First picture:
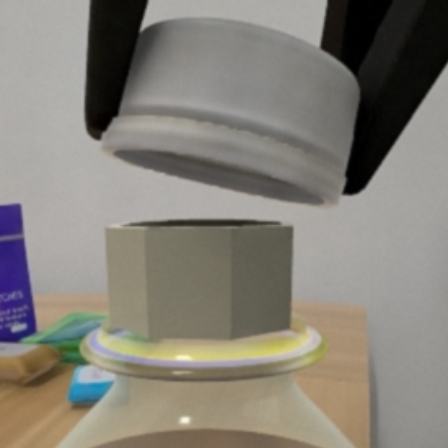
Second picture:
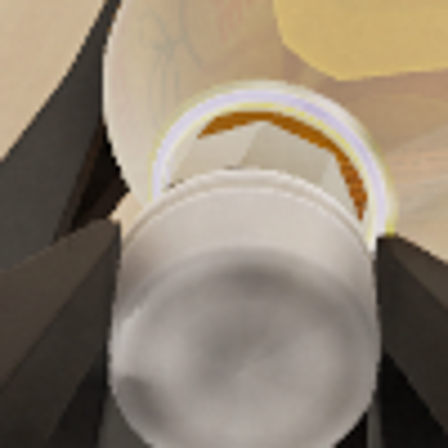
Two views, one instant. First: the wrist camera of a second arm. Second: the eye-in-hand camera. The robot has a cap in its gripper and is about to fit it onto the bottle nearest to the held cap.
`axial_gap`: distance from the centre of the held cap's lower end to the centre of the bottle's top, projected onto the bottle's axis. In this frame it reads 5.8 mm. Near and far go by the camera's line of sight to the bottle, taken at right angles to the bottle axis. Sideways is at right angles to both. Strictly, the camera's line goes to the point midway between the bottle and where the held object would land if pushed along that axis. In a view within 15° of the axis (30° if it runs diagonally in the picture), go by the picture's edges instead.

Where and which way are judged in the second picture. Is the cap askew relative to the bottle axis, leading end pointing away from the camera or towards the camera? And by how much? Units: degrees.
7° away
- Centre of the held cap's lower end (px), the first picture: (219, 176)
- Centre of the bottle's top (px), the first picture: (202, 222)
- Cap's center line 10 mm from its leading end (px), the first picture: (237, 102)
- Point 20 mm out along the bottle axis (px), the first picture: (199, 67)
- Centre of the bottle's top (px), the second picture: (238, 258)
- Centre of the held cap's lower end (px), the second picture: (243, 288)
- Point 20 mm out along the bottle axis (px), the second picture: (190, 352)
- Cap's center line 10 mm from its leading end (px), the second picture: (244, 336)
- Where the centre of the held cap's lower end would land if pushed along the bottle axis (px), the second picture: (256, 262)
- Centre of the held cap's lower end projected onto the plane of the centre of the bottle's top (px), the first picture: (219, 222)

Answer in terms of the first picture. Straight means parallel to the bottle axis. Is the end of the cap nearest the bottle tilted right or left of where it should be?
left

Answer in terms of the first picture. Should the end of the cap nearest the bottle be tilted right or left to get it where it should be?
right
